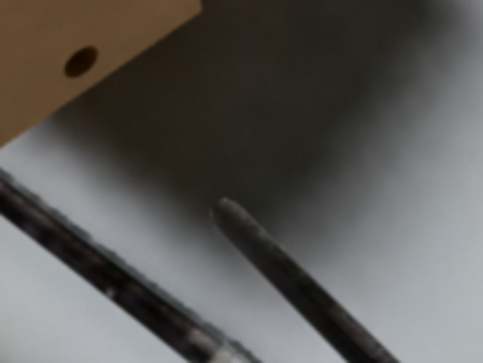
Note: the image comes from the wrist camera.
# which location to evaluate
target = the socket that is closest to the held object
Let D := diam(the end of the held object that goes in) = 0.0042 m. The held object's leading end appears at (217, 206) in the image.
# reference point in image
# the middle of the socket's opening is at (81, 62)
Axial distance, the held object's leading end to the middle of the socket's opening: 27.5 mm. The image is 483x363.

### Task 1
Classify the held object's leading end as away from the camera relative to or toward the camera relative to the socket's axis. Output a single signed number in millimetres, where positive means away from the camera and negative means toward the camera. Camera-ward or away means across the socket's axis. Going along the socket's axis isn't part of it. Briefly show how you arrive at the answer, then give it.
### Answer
Leading end at (217, 206), socket at (81, 62)
Gap along the axis ≈ 27.5 mm
Pushed straight in, it lands at (72, 56)
Its miss has a component of 9.8 px toward the camera
Scale that way ≈ 4.31 px/mm
Offset = 9.8 / 4.31 = 2.3 mm
Answer: -2.3

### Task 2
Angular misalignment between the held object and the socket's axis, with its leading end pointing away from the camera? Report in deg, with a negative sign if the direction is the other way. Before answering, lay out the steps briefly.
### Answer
If it were straight, the held object would be seen about 67° from end-on
It's seen about 57° from end-on
Its tail end leans 67 - 57 = 10° toward the camera, so its leading end points away from the camera
Answer: 10

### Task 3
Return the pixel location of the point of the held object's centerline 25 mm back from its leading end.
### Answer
(350, 339)

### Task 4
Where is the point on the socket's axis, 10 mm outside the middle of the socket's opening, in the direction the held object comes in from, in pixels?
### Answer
(131, 114)

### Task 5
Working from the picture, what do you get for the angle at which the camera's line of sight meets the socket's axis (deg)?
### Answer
59°

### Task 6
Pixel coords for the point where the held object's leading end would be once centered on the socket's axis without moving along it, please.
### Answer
(223, 210)
